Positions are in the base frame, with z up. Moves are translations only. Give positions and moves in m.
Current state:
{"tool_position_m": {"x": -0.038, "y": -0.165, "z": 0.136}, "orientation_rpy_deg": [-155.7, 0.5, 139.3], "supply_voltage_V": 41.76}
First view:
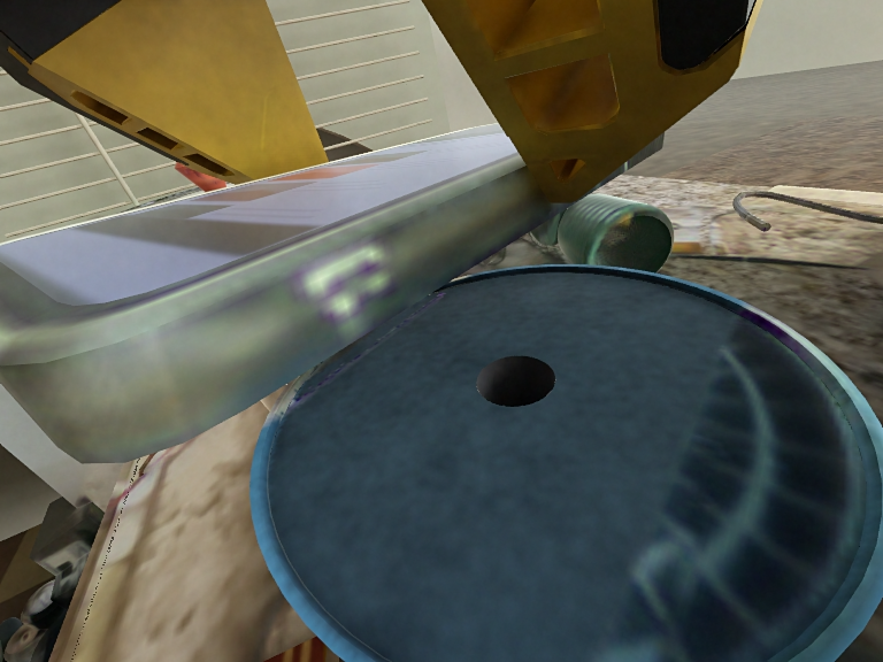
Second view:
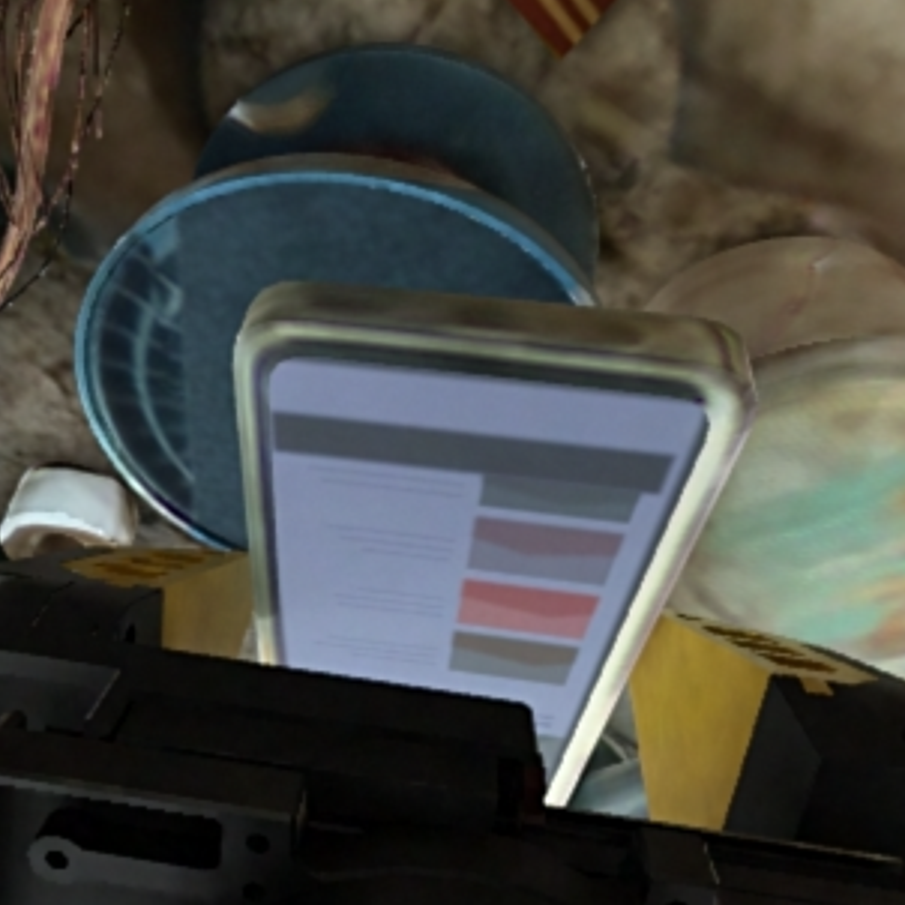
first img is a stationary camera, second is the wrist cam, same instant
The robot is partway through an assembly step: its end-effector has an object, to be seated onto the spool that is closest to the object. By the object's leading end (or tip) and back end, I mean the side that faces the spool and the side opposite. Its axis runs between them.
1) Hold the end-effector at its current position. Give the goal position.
{"x": -0.038, "y": -0.165, "z": 0.136}

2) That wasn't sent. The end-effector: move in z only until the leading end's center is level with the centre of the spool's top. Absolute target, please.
{"x": -0.038, "y": -0.165, "z": 0.096}
